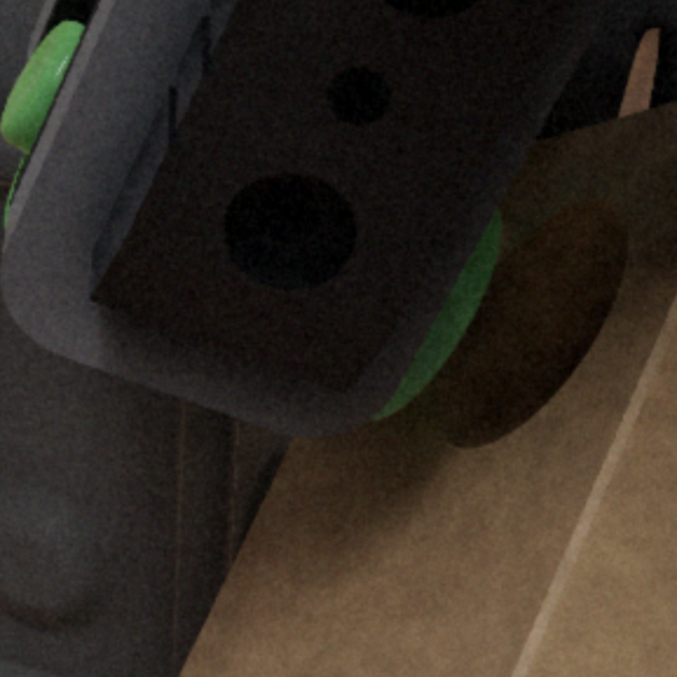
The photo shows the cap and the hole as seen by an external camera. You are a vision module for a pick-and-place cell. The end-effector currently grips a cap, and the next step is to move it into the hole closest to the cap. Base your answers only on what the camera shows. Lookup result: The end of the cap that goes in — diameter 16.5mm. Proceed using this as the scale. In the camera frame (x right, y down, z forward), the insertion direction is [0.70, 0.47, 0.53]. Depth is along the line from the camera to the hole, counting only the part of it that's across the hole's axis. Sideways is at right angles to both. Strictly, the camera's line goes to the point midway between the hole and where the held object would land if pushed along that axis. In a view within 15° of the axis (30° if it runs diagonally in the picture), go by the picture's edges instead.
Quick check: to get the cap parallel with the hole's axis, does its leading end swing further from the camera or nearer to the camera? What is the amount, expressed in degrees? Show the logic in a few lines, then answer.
If it were straight, the cap would be seen about 67° from end-on
It's seen about 70° from end-on
Its back end leans 70 - 67 = 3° further from the camera, so its leading end points nearer to the camera
Final answer: Further, 3 degrees
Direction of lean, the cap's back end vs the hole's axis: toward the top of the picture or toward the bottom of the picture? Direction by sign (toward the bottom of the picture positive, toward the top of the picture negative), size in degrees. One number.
3
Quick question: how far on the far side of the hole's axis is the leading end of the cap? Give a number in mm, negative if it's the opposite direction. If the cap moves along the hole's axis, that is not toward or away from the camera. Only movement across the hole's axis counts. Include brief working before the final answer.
Leading end at x=427, y=309, hole at x=528, y=322
Gap along the axis ≈ 3.8 mm
Pushed straight in, it lands at x=474, y=340
Its miss has a component of 34.9 px further from the camera
Scale that way ≈ 6.84 px/mm
Offset = 34.9 / 6.84 = 5.1 mm
Final answer: 5.1
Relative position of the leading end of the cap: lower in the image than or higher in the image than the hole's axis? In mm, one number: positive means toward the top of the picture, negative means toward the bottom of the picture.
-2.8
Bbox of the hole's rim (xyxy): [435, 200, 628, 448]
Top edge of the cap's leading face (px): x=493, y=200
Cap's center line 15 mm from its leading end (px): x=217, y=185
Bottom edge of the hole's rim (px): x=447, y=441
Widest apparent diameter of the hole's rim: 288 px
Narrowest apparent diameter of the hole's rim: 123 px
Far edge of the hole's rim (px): x=479, y=290
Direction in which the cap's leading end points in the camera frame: [0.76, 0.44, 0.48]
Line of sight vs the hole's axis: 65 degrees
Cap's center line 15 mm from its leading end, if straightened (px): x=228, y=174
